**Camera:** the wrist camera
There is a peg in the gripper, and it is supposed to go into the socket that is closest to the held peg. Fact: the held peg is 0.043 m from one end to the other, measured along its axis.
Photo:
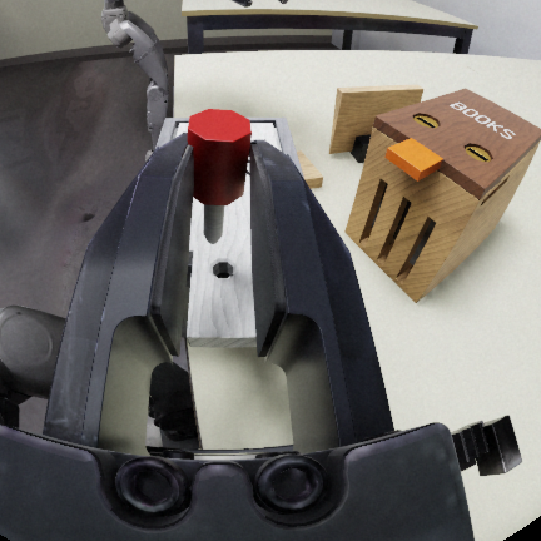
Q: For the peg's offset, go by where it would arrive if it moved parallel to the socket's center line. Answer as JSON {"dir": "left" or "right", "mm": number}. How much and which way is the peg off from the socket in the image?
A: {"dir": "left", "mm": 3}
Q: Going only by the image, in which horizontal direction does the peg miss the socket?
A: Leftward
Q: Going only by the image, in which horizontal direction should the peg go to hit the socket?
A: Rightward
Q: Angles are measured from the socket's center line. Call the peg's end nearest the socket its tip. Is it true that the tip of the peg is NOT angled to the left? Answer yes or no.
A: no
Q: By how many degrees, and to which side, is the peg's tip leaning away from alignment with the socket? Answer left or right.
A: 4.9 degrees, left
